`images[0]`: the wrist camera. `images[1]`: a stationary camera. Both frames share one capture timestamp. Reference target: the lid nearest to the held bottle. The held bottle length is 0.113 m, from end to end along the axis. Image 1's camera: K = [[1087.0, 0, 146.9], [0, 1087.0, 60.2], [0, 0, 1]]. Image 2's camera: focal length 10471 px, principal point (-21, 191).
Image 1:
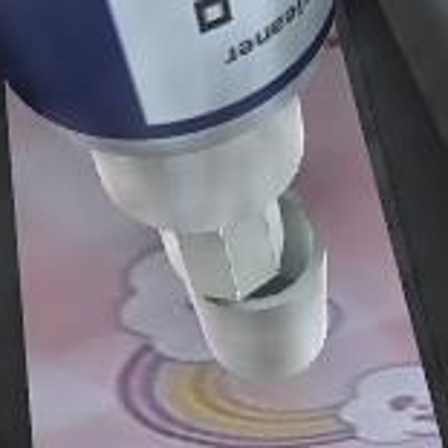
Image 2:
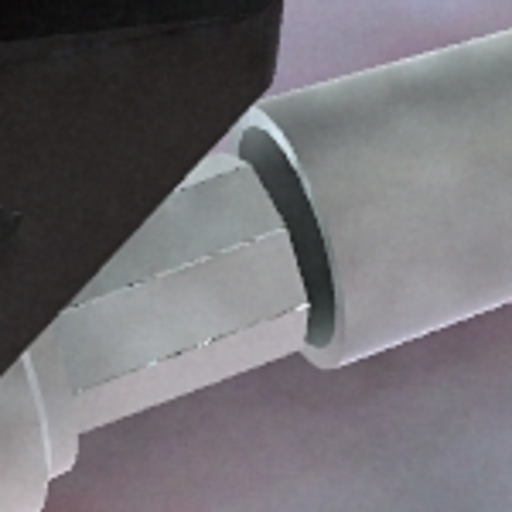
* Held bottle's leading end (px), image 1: (227, 249)
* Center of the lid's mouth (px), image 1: (250, 243)
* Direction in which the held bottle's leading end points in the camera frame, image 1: [0.19, 0.65, 0.73]
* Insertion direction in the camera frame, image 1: [0.17, 0.64, 0.75]
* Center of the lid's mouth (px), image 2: (286, 237)
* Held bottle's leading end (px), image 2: (263, 250)
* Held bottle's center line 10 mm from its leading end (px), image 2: (125, 301)
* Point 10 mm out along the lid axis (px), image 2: (147, 283)
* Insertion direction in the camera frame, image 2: [0.92, -0.30, 0.27]
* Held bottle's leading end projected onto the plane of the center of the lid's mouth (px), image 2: (302, 236)
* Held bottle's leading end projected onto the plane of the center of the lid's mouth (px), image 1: (230, 261)

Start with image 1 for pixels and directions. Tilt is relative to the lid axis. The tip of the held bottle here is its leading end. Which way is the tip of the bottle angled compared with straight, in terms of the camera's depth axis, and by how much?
Toward the camera, 2°

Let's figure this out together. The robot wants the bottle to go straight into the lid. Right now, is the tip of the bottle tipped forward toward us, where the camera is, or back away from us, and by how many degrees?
Forward toward us, 2 degrees.

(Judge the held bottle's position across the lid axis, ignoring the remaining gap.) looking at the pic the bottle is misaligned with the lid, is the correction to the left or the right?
to the right

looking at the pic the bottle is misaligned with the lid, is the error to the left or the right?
to the left

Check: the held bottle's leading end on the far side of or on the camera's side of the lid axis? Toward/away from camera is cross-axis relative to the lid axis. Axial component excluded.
Camera's side

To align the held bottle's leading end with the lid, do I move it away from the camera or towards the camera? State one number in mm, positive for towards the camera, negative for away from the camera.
-2.0
